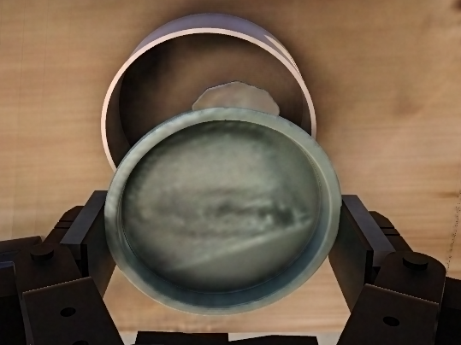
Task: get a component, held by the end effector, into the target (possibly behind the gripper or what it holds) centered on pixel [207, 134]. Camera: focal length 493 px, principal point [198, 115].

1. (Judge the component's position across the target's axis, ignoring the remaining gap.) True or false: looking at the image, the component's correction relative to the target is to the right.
False

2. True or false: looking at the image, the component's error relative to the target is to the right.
True

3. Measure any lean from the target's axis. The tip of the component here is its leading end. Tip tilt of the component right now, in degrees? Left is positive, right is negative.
+7°

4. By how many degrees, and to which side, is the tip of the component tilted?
7° to the left

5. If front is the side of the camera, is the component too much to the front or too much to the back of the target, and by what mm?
Too much to the back, 19.2 mm.

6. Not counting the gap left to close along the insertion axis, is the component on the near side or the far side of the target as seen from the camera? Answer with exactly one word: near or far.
far

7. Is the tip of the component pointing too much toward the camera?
No

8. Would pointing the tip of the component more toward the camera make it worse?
No

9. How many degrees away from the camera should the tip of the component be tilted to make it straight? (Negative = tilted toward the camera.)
-2°
